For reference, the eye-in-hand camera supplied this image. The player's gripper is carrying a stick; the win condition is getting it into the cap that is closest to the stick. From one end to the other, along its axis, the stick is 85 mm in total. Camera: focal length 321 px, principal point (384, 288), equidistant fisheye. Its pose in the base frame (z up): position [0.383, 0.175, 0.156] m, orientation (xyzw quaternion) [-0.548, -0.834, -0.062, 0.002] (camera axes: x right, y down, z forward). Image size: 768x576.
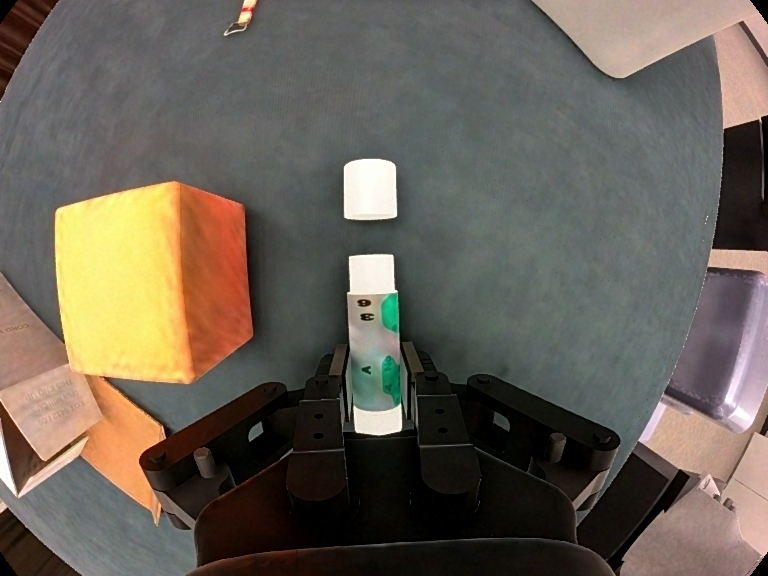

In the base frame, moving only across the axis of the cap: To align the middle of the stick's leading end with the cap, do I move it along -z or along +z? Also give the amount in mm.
Can't tell exactly from this view: somewhere between 3 mm -z and 12 mm +z. I'd look again from closer, or from another side.
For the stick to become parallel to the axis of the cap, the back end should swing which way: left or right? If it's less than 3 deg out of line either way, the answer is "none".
none
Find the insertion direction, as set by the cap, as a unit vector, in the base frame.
[-0.91, -0.42, 0.00]
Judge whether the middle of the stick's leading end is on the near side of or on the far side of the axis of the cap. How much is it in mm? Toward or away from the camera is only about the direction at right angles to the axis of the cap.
Can't tell exactly from this view: probably between 5 mm to the near side and 11 mm to the far side. I'd look again from closer, or from another side.
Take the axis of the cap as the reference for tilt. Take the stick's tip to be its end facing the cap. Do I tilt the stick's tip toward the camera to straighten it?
Yes.
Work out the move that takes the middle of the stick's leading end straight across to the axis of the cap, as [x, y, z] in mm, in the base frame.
[0.0, 0.1, 2.5]
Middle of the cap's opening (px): (370, 216)
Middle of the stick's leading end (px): (371, 256)
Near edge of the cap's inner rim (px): (370, 213)
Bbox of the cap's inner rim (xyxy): [348, 213, 393, 219]
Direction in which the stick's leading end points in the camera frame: [-0.04, -1.00, -0.04]
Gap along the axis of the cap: 18 mm
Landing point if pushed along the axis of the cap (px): (370, 217)
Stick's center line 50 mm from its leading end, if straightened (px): (374, 361)
